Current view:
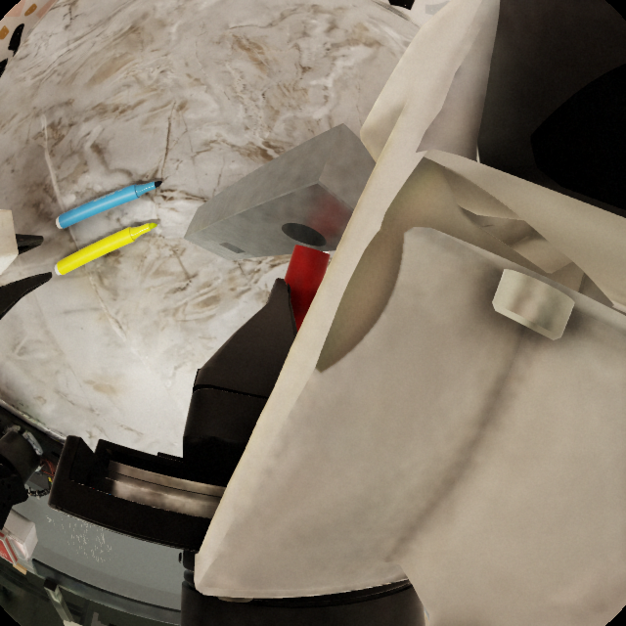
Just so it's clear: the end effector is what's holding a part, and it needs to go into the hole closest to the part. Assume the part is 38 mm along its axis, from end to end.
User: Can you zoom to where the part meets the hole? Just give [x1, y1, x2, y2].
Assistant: [260, 200, 390, 330]
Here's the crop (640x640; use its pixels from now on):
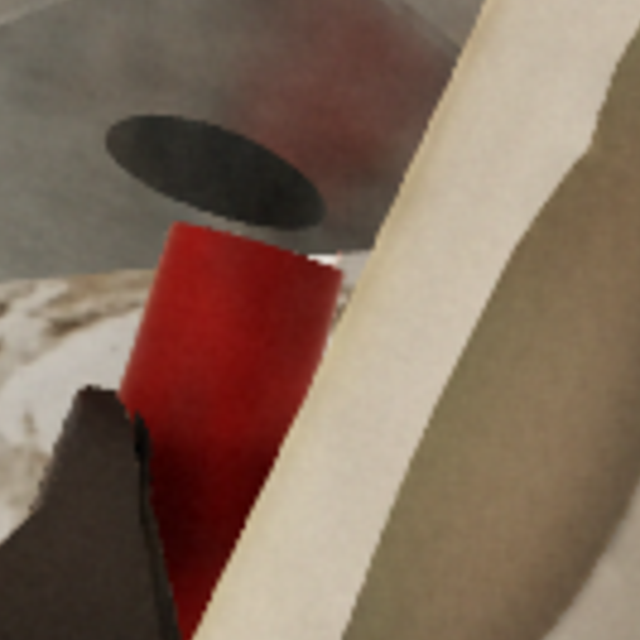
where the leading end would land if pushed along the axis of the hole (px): (283, 180)
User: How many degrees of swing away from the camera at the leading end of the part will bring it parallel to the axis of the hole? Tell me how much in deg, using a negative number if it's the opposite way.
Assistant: 15
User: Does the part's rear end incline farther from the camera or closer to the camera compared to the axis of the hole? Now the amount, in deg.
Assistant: 15° farther
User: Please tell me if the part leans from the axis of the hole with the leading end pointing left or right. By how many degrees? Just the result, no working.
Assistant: 4° left
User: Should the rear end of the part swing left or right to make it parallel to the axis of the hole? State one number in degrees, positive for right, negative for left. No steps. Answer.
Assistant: -4
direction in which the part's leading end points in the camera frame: [0.28, -0.95, -0.14]
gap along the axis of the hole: 6.6 mm
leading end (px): (258, 246)
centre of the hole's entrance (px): (214, 174)
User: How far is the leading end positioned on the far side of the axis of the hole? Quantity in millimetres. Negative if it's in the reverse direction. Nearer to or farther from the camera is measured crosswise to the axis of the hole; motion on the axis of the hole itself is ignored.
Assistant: -4.5
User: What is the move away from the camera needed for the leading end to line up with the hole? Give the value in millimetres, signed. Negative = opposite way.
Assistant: 4.5
